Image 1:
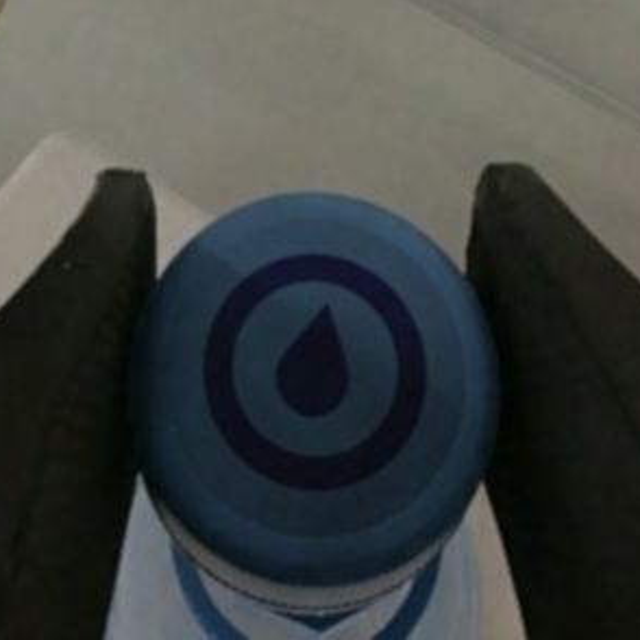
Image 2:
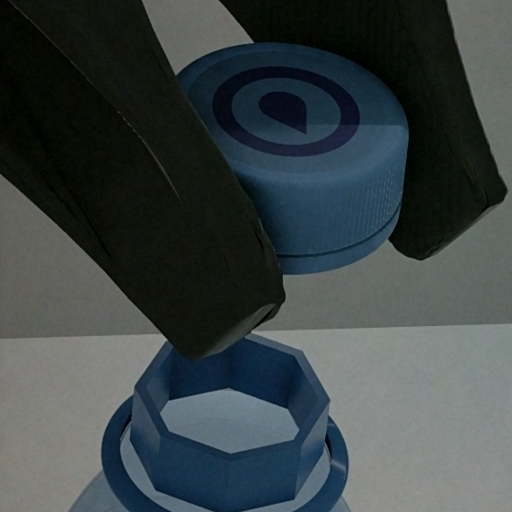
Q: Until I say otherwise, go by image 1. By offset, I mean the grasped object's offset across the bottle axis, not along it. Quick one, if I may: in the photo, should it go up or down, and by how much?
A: Down, 0.9 mm

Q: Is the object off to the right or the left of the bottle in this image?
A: The left

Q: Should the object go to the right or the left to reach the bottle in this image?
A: The right

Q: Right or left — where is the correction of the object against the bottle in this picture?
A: Right

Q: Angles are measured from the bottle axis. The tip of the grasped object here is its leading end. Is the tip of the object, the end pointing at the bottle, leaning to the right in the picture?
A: Yes

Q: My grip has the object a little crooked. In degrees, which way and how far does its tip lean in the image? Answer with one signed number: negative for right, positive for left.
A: -2°
